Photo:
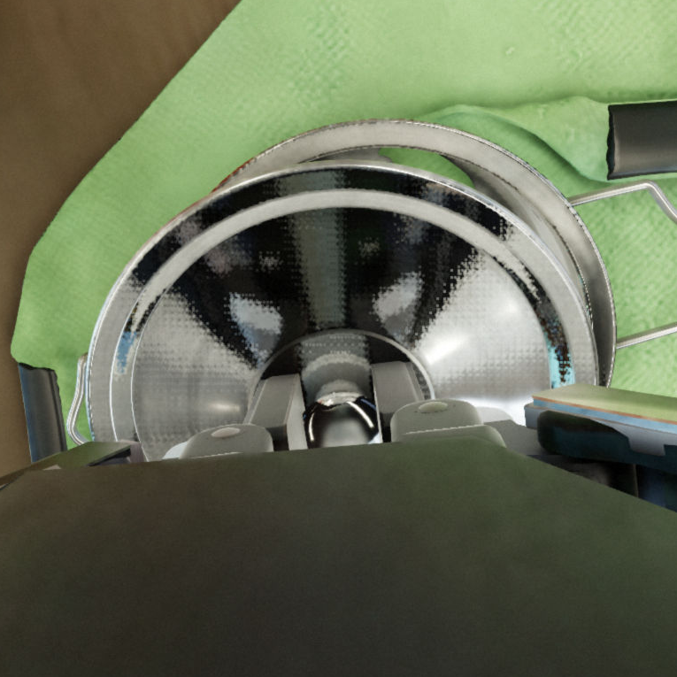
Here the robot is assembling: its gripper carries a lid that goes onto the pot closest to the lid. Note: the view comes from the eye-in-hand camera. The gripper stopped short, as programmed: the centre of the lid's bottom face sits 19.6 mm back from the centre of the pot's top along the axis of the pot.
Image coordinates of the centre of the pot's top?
(382, 353)

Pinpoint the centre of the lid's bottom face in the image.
(340, 401)

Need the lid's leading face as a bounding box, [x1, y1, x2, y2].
[87, 157, 594, 597]

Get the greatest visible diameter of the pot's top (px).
468 px

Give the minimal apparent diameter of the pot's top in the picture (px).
441 px

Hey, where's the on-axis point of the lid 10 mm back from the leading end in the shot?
(343, 431)

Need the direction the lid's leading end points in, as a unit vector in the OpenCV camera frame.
[0.00, -0.38, 0.92]

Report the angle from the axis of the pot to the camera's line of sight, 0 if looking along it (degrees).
22°

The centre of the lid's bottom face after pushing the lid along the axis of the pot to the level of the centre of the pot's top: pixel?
(335, 363)

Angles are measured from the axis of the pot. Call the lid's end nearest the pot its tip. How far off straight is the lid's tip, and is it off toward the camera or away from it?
8°, toward the camera

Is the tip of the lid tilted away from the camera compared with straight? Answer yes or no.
no

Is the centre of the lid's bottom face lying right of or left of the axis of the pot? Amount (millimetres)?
left, 10.2 mm

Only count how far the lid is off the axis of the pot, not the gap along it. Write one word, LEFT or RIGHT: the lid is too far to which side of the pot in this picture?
LEFT
